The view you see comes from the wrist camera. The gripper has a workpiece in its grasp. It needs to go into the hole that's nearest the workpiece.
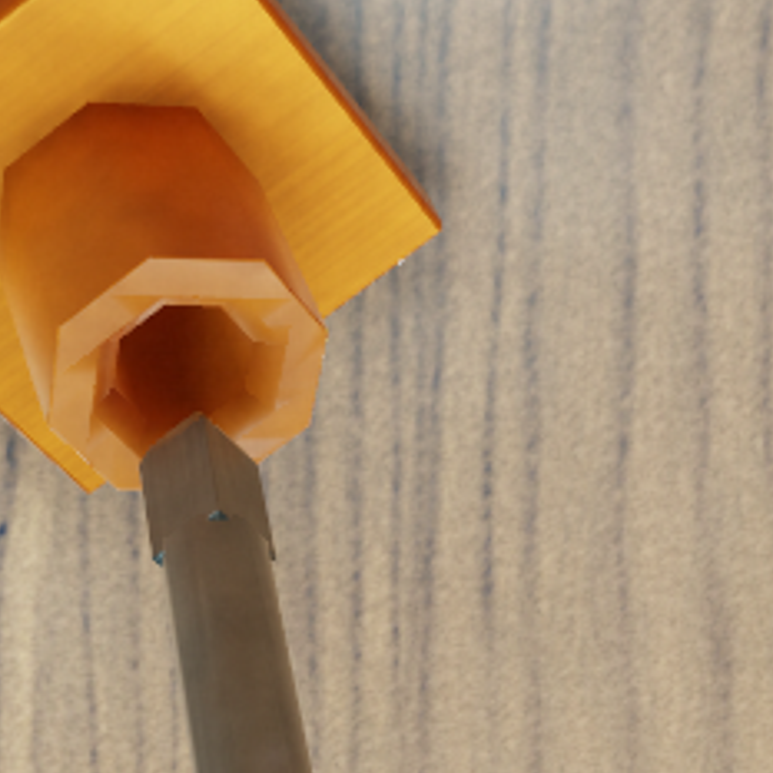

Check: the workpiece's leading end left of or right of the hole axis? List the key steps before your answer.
Leading end at (195, 446), hole at (188, 379)
Gap along the axis ≈ 9.5 mm
Pushed straight in, it lands at (172, 386)
Its miss has a component of 18.2 px left
Scale that way ≈ 10.57 px/mm
Offset = 18.2 / 10.57 = 1.7 mm
Final answer: Left
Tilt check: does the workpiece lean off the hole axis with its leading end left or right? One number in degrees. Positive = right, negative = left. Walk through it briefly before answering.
Leading end at (195, 446)
30 mm back along its center line: (233, 669)
If it were straight, that would be at (276, 658)
The difference has a component of 43.6 px left
At about 11.89 px/mm, that's 43.6 / 11.89 = 3.7 mm
Its back end leans asin(3.7 / 30) = 7° that way, so its leading end points right
Final answer: 7
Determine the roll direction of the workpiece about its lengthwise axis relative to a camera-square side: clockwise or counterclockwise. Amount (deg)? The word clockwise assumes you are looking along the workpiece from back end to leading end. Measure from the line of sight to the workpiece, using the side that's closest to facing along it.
Counterclockwise, 34°
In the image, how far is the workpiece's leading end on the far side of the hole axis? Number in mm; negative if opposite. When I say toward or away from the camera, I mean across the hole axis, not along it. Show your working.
Leading end at (195, 446), hole at (188, 379)
Gap along the axis ≈ 9.5 mm
Pushed straight in, it lands at (172, 386)
Its miss has a component of 0.3 px away from the camera
Scale that way ≈ 8.7 px/mm
Offset = 0.3 / 8.7 = 0.0 mm
Final answer: 0.0
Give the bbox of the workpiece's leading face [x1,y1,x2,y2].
[141, 402, 248, 488]
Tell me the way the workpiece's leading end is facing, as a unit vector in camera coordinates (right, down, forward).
[-0.19, -0.75, 0.63]
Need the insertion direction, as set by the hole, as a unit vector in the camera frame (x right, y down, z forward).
[-0.30, -0.72, 0.62]
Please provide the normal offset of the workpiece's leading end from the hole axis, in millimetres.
1.7 mm
